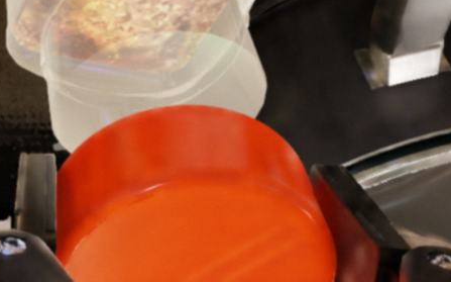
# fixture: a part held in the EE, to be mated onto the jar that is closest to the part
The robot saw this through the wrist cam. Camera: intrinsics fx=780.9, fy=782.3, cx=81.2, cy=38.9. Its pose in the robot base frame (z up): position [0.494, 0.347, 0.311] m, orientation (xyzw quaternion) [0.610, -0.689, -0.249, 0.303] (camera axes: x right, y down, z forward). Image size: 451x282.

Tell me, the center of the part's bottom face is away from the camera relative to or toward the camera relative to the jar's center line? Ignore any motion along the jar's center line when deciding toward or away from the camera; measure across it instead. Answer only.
away
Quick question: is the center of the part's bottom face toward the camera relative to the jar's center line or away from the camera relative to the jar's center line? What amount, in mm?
away, 5.2 mm
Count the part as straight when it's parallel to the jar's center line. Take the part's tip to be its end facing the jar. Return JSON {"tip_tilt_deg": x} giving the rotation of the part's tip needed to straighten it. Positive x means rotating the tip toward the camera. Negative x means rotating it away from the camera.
{"tip_tilt_deg": 19}
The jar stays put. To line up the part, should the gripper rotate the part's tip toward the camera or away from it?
Rotate the tip 19° toward the camera.
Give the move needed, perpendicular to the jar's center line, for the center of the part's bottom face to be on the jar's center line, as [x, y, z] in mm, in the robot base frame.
[5.4, -0.6, 0.0]
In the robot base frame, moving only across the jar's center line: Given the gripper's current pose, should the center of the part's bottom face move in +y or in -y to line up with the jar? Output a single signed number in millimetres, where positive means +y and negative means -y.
-0.6
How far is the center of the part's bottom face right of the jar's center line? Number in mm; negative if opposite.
-1.4
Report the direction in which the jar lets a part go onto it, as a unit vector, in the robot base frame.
[0.00, 0.00, -1.00]
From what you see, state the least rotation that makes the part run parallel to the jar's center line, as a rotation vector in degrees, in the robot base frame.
[3, -18, 0]
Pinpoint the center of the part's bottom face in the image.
[177, 215]
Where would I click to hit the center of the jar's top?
[158, 108]
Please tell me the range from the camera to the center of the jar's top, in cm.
18.4 cm
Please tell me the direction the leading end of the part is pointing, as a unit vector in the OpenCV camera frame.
[-0.03, -0.46, 0.89]
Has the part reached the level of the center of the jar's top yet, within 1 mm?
no
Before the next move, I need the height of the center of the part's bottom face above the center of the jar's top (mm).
25.3 mm
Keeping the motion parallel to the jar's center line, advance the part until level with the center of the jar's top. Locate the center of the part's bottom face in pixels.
[156, 122]
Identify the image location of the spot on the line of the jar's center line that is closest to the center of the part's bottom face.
[180, 201]
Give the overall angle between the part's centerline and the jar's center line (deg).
19°
